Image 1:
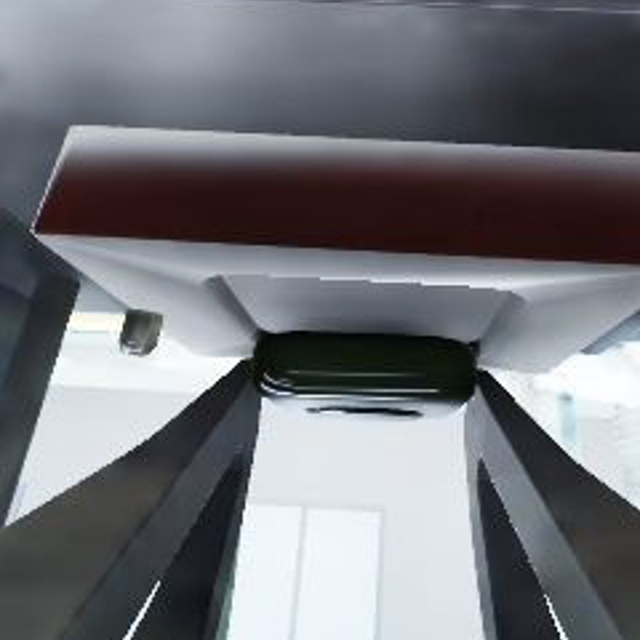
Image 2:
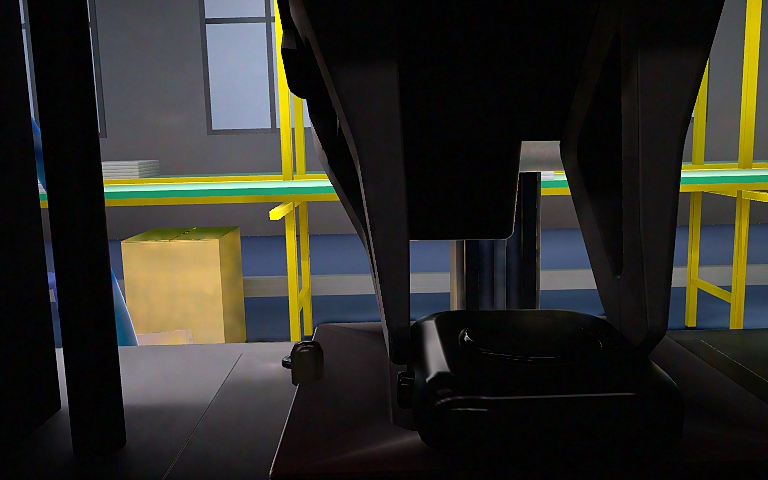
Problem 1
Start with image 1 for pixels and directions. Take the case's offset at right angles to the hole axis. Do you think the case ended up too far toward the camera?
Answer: No
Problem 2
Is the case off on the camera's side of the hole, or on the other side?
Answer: the other side
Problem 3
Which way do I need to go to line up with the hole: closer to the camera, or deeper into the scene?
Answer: Closer to the camera.
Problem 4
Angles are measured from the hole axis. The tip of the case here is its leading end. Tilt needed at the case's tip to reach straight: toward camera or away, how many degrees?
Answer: Away, 1.7°
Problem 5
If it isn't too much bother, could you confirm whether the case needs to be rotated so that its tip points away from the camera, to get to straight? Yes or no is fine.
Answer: Yes
